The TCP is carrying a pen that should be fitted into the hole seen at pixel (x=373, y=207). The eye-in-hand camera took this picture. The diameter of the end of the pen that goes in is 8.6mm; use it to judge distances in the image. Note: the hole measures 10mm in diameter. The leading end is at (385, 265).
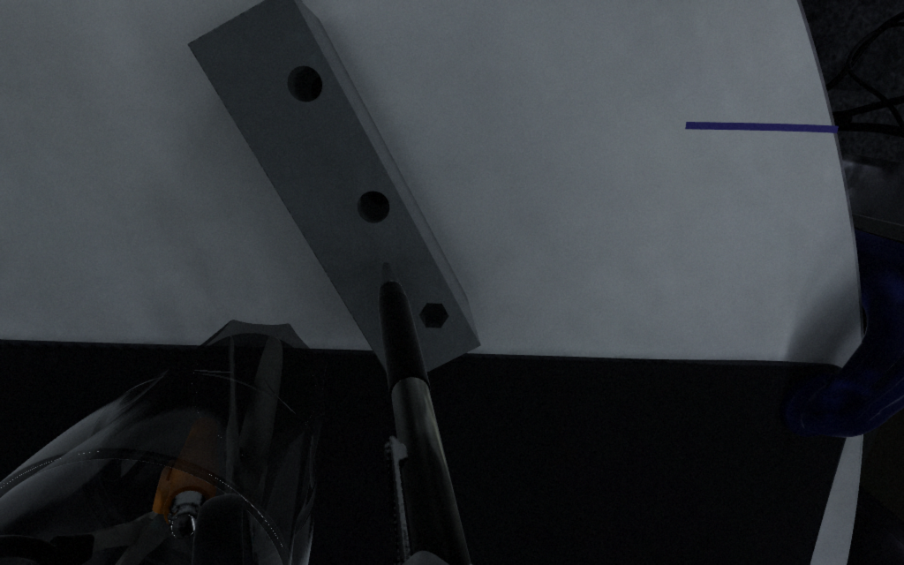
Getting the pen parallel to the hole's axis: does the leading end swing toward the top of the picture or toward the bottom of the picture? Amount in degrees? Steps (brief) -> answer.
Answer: Leading end at (385, 265)
50 mm back along its center line: (401, 347)
If it were straight, that would be at (374, 319)
The difference has a component of 30.0 px toward the bottom of the picture
At about 4.01 px/mm, that's 30.0 / 4.01 = 7.5 mm
Its tail end leans asin(7.5 / 50) = 9° that way, so its leading end points toward the top of the picture
Final answer: Down, 9°
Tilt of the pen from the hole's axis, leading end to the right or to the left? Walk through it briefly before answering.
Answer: Leading end at (385, 265)
50 mm back along its center line: (401, 347)
If it were straight, that would be at (374, 319)
The difference has a component of 25.6 px to the right
At about 4.31 px/mm, that's 25.6 / 4.31 = 5.9 mm
Its tail end leans asin(5.9 / 50) = 7° that way, so its leading end points to the left
Final answer: Left
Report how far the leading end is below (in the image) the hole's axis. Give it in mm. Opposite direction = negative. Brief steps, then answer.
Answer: Leading end at (385, 265), hole at (373, 207)
Gap along the axis ≈ 3.9 mm
Pushed straight in, it lands at (386, 262)
Its miss has a component of 55.4 px toward the bottom of the picture
Scale that way ≈ 3.11 px/mm
Offset = 55.4 / 3.11 = 17.8 mm
Final answer: 17.8
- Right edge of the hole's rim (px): (389, 207)
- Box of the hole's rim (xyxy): [357, 191, 389, 223]
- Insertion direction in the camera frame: [-0.06, -0.28, 0.96]
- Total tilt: 11°
